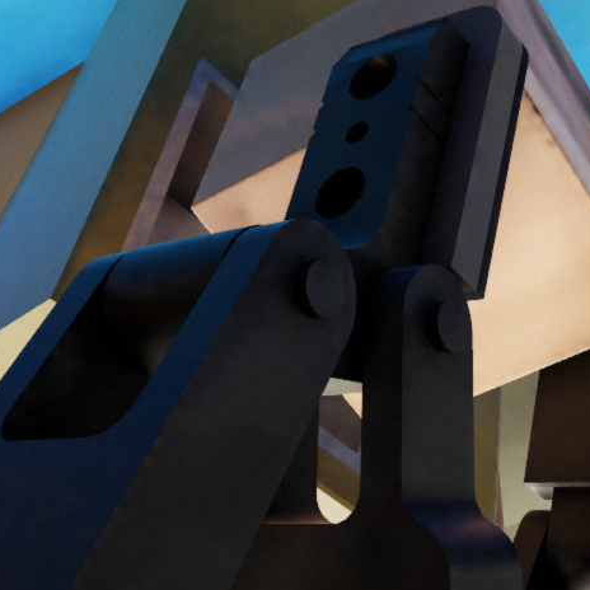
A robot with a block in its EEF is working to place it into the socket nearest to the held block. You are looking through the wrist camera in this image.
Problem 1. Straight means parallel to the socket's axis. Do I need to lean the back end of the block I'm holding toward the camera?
Yes.
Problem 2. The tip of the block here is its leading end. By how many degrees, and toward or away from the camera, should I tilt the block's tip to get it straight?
11.6 degrees, away from the camera.
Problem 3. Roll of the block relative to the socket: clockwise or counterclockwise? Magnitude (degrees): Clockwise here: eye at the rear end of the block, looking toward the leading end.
7.5 degrees clockwise
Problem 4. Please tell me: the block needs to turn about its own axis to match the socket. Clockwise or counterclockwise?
counterclockwise
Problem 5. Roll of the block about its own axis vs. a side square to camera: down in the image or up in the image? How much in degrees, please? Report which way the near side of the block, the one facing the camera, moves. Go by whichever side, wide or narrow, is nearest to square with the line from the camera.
26.4 degrees down
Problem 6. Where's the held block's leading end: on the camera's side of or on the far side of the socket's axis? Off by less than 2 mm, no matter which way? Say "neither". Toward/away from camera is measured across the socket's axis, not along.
camera's side
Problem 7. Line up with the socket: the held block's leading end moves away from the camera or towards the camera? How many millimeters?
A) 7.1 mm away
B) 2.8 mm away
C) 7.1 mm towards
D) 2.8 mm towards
A
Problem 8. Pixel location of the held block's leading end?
[309, 237]
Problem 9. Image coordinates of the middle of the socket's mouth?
[281, 259]
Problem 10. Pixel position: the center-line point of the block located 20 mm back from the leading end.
[412, 186]
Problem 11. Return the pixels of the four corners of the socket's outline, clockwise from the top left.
[210, 79], [391, 241], [358, 454], [130, 284]
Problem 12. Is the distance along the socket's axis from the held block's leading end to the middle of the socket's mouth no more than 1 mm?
no
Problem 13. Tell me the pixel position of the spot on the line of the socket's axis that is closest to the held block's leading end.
[333, 230]
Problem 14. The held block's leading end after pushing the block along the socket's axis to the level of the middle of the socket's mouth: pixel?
[256, 267]
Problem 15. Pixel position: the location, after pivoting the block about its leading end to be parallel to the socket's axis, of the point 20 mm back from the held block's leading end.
[400, 186]
